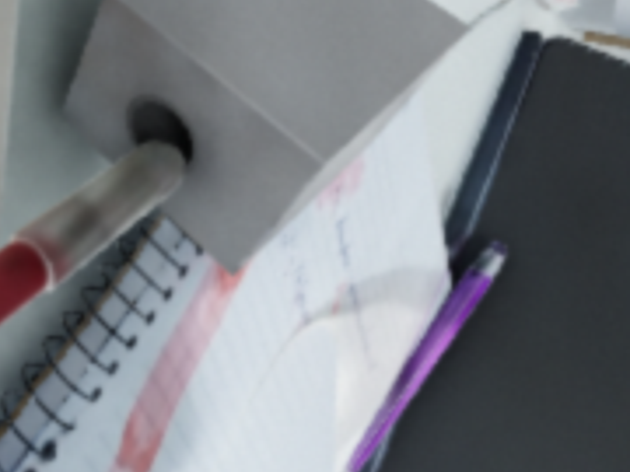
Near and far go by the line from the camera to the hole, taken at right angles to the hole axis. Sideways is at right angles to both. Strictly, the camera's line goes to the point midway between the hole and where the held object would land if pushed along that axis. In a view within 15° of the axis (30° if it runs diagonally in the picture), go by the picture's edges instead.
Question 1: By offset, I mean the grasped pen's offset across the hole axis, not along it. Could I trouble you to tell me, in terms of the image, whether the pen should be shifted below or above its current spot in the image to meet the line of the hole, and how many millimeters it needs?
Above, 5 mm

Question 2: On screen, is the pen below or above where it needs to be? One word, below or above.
below

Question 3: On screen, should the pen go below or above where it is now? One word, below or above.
above
